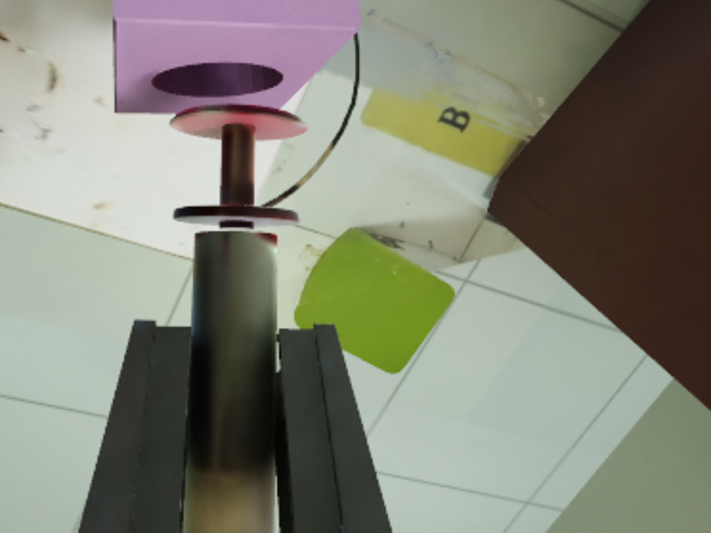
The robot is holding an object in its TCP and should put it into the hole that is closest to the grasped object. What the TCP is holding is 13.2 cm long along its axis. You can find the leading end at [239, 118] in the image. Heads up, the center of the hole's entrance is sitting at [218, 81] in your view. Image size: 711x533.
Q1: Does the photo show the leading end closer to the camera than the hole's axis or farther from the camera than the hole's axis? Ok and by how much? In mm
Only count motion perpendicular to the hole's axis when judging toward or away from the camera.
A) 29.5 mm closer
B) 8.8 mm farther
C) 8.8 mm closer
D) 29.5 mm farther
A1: C
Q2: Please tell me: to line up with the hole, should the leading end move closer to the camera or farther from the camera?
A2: Farther
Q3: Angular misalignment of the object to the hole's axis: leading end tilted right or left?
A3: Right
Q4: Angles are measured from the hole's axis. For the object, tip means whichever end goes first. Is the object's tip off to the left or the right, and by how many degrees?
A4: The right, 5°
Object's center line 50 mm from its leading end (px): [233, 329]
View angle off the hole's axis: 71°
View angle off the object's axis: 74°
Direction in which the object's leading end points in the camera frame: [0.02, -0.98, 0.20]
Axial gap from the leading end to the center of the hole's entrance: 12.7 mm
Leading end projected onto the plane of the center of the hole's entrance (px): [236, 68]
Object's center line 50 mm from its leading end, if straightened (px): [251, 329]
